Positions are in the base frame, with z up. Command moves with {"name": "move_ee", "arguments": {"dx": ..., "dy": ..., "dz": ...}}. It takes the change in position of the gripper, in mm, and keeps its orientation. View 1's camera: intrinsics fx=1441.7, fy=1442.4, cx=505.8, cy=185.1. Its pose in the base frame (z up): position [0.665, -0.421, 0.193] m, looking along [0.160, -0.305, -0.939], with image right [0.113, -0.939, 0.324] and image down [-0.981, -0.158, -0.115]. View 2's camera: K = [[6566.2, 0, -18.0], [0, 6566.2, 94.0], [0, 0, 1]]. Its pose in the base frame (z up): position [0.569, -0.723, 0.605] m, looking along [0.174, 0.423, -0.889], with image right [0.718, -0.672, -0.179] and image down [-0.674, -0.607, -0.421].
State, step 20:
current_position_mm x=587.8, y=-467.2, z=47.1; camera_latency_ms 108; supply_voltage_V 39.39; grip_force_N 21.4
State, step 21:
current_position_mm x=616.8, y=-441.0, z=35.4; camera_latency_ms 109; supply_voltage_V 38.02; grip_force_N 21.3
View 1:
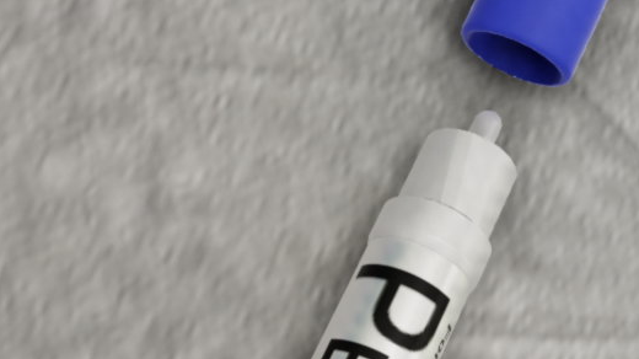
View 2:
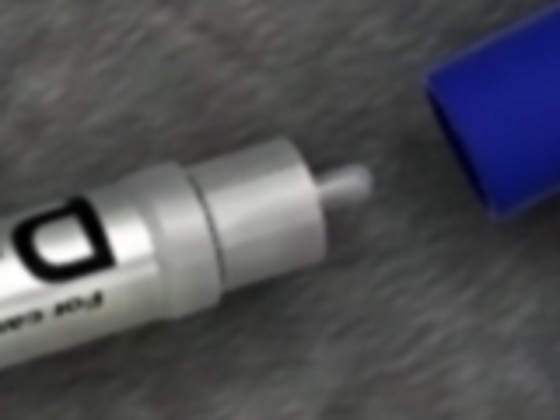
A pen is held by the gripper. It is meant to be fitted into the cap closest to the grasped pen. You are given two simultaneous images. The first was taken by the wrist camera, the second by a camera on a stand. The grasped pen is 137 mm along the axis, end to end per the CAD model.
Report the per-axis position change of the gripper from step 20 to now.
x=29.0, y=26.2, z=-11.7
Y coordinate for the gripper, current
-441.0
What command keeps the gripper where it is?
{"name": "move_ee", "arguments": {"dx": 0.0, "dy": 0.0, "dz": 0.0}}
